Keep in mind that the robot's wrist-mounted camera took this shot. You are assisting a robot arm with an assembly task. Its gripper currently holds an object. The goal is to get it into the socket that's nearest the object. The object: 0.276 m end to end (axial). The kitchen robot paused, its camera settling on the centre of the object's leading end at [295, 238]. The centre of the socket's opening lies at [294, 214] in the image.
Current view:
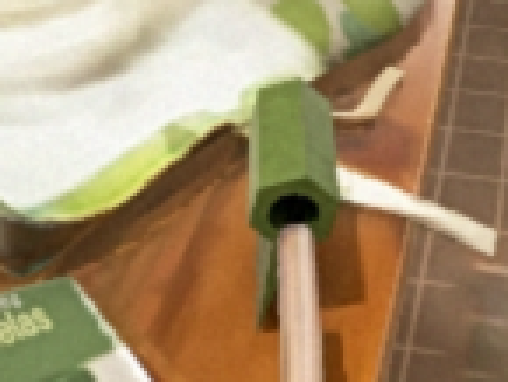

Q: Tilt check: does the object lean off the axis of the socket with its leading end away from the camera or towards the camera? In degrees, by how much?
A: Away, 6.4 degrees
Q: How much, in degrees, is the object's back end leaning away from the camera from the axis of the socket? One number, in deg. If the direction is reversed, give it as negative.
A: -6.4
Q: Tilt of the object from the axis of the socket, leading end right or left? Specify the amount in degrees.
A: Right, 0.4 degrees
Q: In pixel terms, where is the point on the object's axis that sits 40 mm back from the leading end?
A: [298, 334]
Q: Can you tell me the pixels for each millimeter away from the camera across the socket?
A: 2.9
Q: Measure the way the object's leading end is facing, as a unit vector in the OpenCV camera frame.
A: [-0.02, -0.59, 0.81]
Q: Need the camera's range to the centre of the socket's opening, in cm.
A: 27.0 cm
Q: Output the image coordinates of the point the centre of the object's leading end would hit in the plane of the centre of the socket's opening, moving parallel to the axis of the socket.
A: [294, 206]
